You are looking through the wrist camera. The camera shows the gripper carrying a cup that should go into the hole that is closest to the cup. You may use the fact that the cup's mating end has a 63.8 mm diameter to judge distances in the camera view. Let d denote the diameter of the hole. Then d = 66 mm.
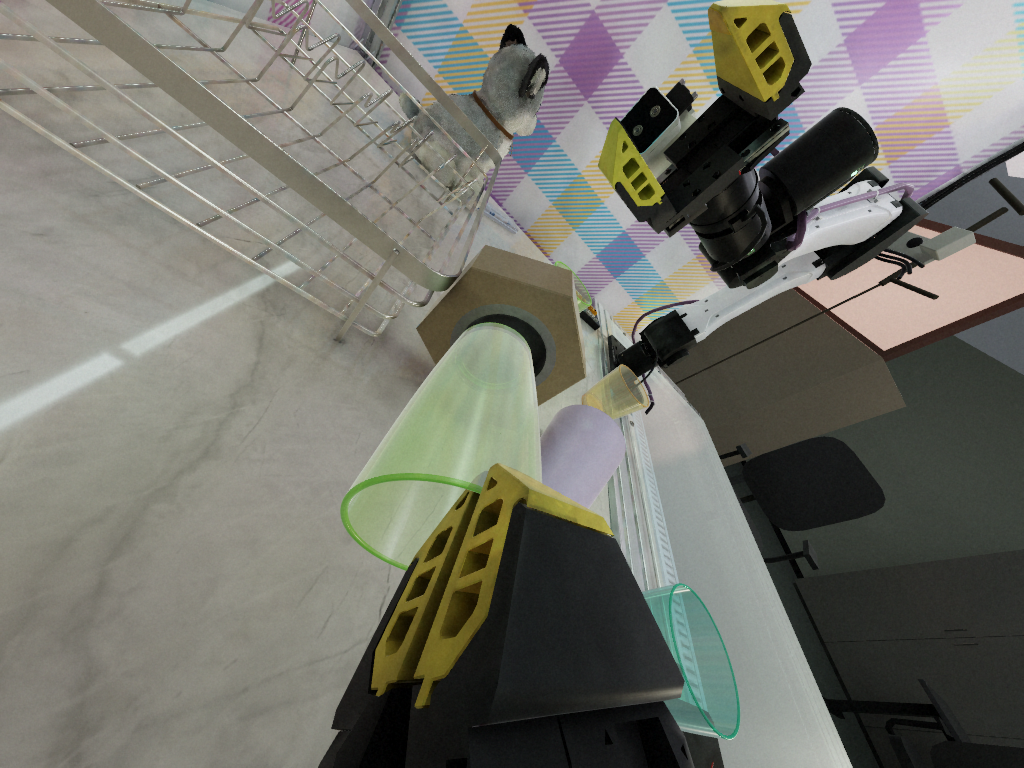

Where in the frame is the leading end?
[493, 356]
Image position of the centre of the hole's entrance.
[502, 353]
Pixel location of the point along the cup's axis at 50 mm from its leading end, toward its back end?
[481, 399]
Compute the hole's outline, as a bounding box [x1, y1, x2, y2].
[460, 314, 546, 386]
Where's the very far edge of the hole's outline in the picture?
[493, 384]
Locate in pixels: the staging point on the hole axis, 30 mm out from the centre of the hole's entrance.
[495, 378]
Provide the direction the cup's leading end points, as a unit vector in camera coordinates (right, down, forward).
[0.11, -0.61, 0.79]
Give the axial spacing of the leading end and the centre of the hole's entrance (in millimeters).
1.8 mm
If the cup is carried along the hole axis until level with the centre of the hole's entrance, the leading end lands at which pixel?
[493, 355]
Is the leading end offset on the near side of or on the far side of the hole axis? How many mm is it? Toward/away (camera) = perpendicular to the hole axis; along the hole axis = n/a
far side, 3.9 mm
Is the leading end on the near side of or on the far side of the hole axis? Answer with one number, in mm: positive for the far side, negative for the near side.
3.9
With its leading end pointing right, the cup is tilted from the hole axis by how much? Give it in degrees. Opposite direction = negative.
-1
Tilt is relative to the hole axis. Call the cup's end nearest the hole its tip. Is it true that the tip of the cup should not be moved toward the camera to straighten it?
No
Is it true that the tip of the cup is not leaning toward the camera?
Yes
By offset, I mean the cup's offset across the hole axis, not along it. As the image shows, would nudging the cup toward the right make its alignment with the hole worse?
No
